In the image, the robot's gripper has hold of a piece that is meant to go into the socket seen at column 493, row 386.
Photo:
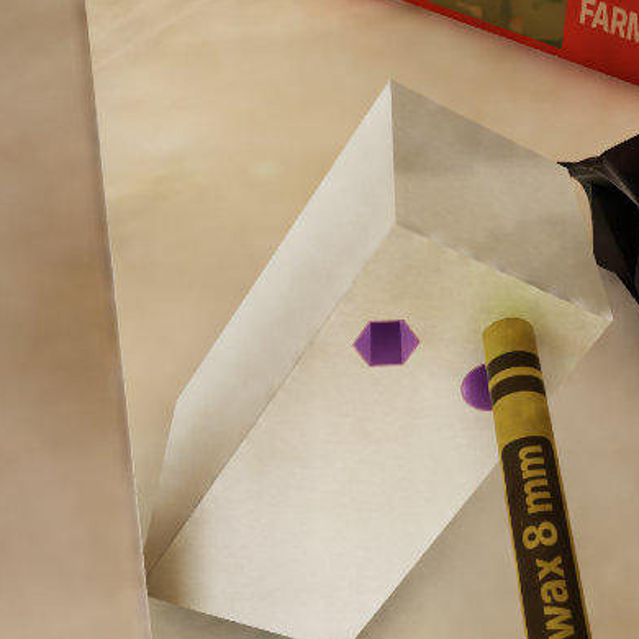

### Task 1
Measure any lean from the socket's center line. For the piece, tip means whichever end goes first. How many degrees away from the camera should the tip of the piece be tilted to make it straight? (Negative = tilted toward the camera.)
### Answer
15°
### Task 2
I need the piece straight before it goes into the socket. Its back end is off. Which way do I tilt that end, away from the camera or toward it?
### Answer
Toward the camera.
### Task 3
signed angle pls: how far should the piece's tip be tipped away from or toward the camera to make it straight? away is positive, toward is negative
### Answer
+15°
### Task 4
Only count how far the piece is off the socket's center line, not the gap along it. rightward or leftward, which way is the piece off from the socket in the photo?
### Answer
rightward
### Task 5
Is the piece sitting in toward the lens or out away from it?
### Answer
in
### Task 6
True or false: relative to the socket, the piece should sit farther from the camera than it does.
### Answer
True
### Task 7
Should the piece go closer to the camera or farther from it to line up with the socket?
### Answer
Farther
